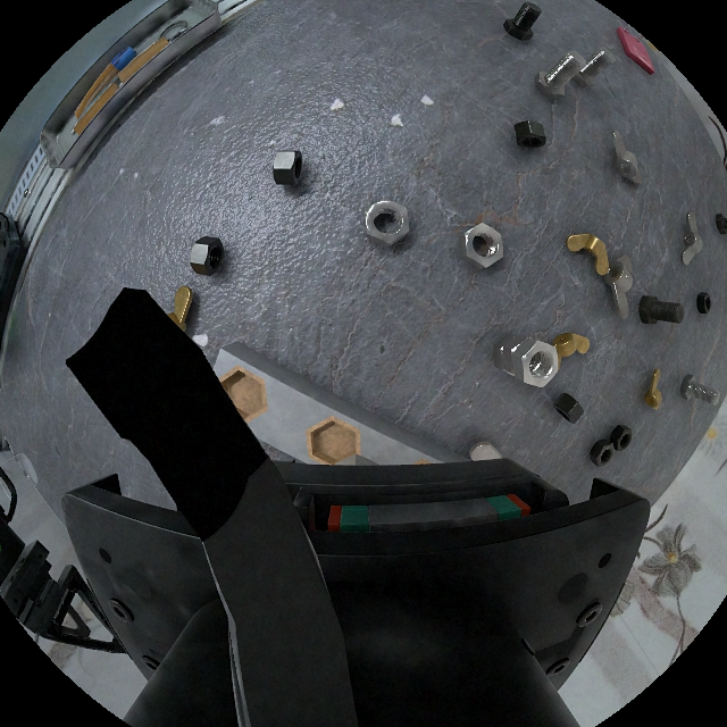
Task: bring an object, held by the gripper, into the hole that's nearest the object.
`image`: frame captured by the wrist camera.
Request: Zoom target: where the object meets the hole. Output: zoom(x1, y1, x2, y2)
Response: zoom(270, 350, 450, 530)
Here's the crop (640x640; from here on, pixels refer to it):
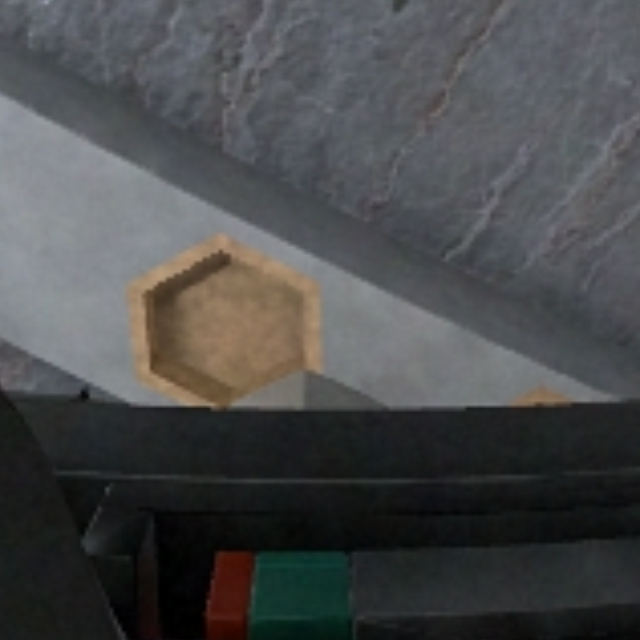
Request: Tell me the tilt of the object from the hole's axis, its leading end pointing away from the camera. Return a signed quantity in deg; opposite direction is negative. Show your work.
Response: If it were straight, the object would be seen about 34° from end-on
It's seen about 32° from end-on
Its back end leans 34 - 32 = 2° closer to the camera, so its leading end points farther from the camera
Final answer: 2
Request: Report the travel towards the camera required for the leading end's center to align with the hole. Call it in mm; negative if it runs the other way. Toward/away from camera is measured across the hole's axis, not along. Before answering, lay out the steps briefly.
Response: Leading end at (307, 452), hole at (225, 333)
Gap along the axis ≈ 30.3 mm
Pushed straight in, it lands at (310, 345)
Its miss has a component of 2.8 px farther from the camera
Scale that way ≈ 5.48 px/mm
Offset = 2.8 / 5.48 = 0.5 mm
Final answer: 0.5
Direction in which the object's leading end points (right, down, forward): [-0.01, -0.18, 0.98]
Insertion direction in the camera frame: [-0.01, -0.21, 0.98]
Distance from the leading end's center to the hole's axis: 13.5 mm
